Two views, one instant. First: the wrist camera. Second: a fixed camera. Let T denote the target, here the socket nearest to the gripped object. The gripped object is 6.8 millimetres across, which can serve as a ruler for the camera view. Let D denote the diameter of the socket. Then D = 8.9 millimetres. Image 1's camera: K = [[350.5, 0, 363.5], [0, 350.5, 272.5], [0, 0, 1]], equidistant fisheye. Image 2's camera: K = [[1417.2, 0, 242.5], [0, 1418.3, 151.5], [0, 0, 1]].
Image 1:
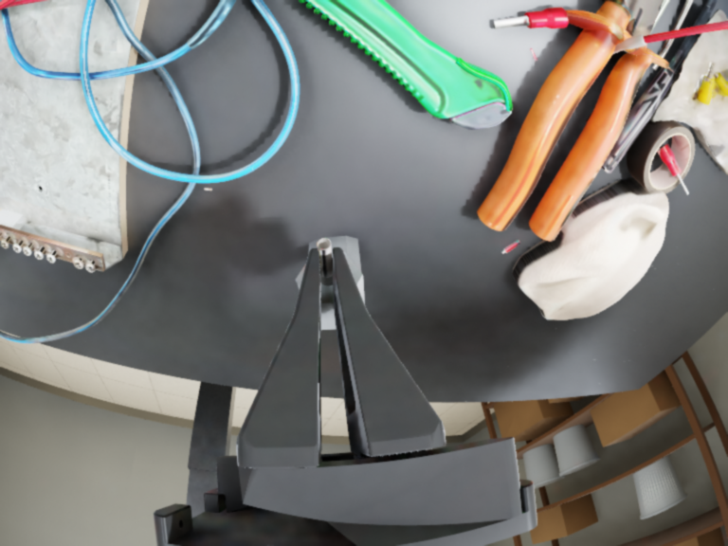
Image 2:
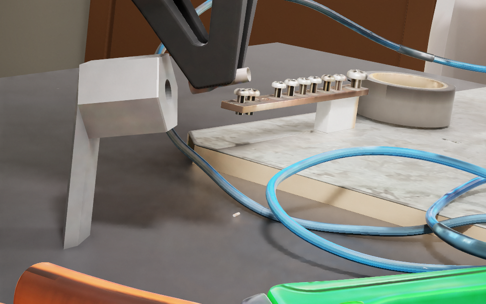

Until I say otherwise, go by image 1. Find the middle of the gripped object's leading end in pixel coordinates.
[326, 270]
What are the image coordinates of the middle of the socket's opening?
[328, 276]
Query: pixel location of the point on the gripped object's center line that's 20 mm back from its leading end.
[324, 244]
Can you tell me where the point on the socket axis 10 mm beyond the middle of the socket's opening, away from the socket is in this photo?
[325, 264]
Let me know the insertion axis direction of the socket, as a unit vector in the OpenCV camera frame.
[0.03, 0.52, 0.85]
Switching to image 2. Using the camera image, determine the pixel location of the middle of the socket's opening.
[168, 92]
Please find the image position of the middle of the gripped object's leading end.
[191, 84]
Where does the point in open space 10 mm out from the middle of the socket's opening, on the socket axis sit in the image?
[196, 89]
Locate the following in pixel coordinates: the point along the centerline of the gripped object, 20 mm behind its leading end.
[246, 74]
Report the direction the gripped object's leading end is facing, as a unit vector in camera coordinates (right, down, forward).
[-0.95, 0.15, 0.28]
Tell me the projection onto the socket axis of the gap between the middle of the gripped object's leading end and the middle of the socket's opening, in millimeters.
9 mm
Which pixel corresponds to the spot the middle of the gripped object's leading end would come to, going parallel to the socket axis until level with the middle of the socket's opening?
[167, 86]
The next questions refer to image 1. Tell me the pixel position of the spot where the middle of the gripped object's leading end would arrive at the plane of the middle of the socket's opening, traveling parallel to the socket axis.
[328, 280]
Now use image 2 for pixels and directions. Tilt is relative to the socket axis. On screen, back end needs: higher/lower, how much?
Lower, 5°
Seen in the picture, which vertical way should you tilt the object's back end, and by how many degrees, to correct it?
Down, 5°
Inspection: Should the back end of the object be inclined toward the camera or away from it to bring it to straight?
The back end should be inclined 5° away from the camera.
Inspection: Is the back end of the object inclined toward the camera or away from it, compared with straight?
The back end is inclined 5° toward the camera.
